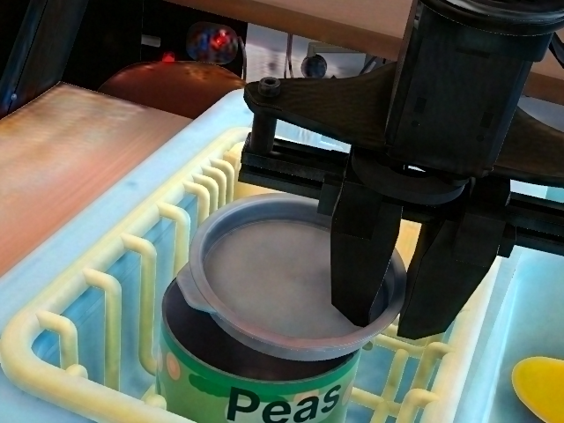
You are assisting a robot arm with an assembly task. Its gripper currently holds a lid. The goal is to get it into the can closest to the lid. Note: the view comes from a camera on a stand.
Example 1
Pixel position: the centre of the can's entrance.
(264, 312)
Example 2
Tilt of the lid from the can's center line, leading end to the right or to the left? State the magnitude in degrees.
2° left
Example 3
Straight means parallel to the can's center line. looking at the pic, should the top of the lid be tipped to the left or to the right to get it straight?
left
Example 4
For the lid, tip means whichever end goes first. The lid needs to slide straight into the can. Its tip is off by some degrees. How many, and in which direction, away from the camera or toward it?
9 degrees, away from the camera.
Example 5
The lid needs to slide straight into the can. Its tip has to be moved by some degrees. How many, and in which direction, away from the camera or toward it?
9 degrees, toward the camera.
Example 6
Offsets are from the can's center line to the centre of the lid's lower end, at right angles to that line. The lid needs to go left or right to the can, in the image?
Left
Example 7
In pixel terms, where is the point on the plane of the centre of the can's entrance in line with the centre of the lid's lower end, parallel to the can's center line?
(289, 313)
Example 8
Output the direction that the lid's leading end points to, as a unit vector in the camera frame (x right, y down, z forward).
[-0.15, 0.75, 0.64]
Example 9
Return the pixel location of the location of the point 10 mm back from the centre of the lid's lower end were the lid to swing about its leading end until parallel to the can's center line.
(298, 260)
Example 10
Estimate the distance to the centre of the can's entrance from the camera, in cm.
27.6 cm
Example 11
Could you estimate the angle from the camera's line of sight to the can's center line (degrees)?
52
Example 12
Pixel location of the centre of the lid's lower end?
(294, 286)
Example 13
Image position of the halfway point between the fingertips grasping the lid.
(384, 304)
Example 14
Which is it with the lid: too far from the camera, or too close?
Too far from the camera, 1.7 mm.
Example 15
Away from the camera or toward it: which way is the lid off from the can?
away
